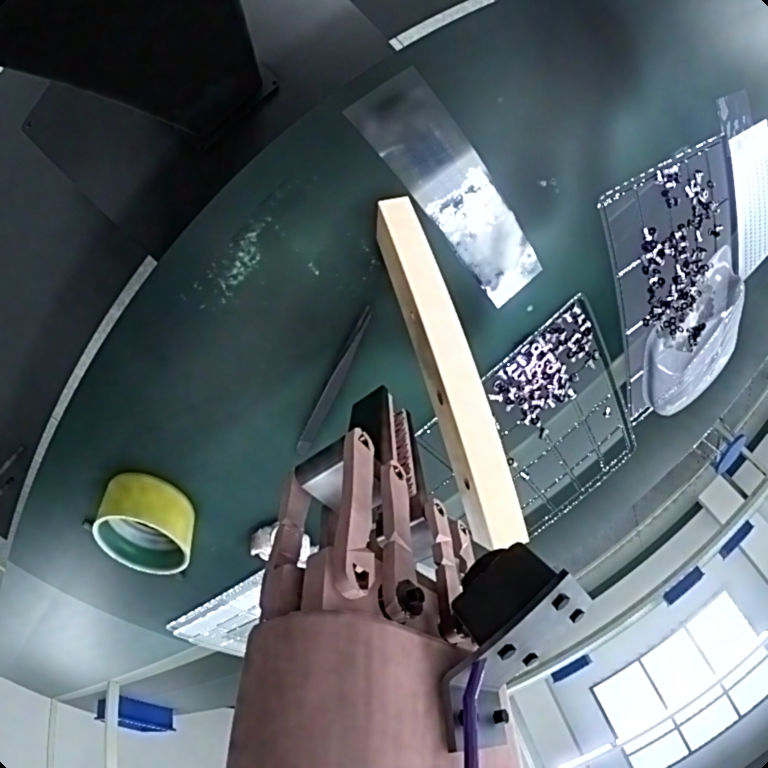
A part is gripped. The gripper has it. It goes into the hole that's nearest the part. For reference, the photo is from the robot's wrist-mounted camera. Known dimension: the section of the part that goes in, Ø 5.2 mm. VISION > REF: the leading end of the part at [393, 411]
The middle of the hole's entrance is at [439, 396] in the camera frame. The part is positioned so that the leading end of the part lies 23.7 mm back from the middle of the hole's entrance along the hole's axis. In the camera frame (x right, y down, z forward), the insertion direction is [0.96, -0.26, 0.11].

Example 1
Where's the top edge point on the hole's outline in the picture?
[437, 387]
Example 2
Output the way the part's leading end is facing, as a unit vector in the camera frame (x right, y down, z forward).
[0.94, -0.33, 0.03]
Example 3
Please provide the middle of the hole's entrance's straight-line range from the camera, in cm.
18.6 cm
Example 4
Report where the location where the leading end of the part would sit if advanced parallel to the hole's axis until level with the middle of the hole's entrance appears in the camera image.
[436, 398]
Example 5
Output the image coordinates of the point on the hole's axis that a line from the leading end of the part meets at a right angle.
[394, 410]
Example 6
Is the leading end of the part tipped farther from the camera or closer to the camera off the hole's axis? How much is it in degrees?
Closer, 5°
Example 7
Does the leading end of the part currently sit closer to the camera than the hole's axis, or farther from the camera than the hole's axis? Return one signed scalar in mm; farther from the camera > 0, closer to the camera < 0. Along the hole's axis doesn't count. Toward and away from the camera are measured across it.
6.8
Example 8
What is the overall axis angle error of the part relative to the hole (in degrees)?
6°
